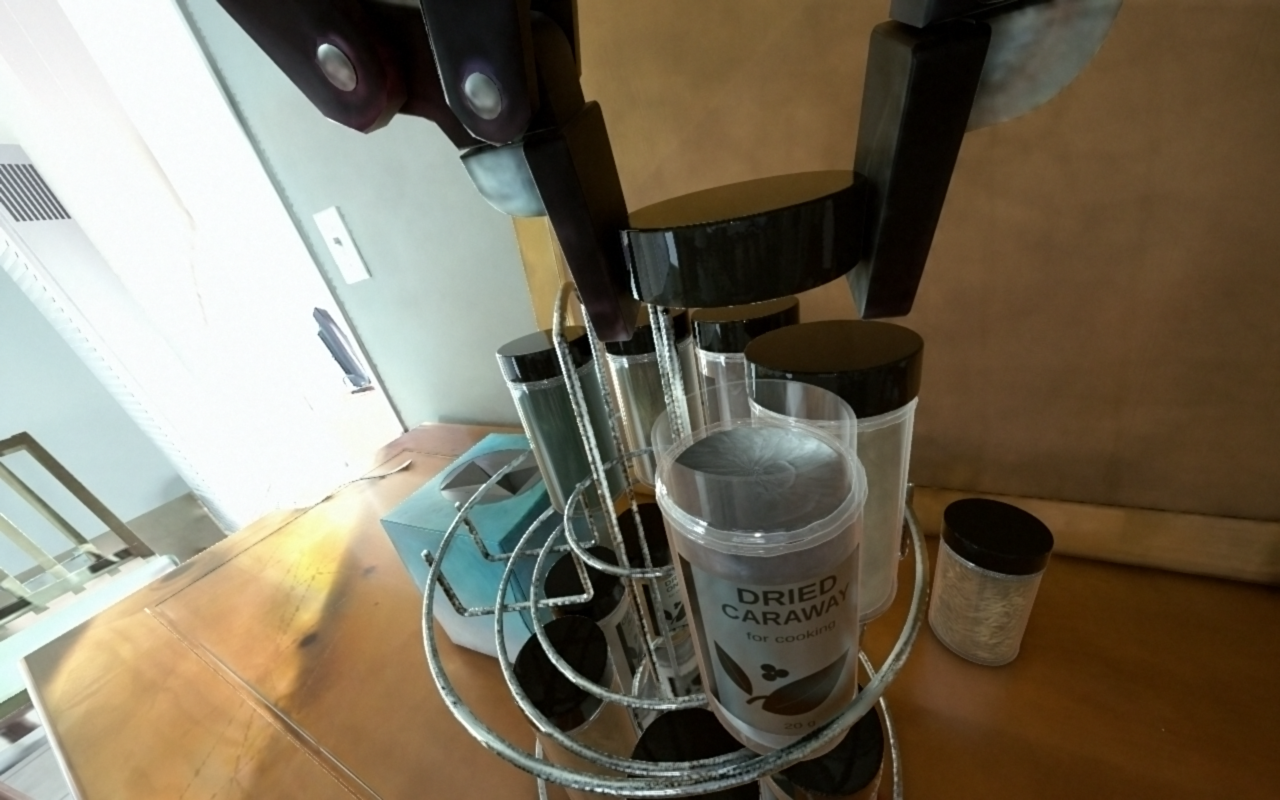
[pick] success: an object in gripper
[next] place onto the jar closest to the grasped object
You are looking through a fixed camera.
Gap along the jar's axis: 28.8 mm
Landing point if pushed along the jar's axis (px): (747, 394)

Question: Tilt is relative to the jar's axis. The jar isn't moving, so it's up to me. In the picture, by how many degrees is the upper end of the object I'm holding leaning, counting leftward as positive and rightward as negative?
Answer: -2°

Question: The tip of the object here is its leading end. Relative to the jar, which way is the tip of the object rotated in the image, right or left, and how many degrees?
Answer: Left, 2 degrees
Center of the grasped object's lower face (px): (735, 266)
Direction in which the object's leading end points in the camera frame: [0.20, 0.82, 0.53]
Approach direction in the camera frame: [0.20, 0.89, 0.41]
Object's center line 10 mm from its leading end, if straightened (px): (729, 211)

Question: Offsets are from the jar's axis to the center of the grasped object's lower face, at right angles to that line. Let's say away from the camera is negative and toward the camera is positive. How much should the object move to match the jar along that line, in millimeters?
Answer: +11.3 mm

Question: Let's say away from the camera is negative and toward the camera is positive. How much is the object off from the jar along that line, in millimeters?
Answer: -11.3 mm
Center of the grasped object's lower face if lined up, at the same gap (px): (731, 276)
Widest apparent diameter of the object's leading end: 236 px
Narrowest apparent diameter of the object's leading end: 66 px
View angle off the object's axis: 74°

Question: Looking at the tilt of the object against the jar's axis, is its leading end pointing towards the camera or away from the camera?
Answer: Away
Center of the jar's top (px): (745, 418)
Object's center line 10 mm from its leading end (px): (731, 211)
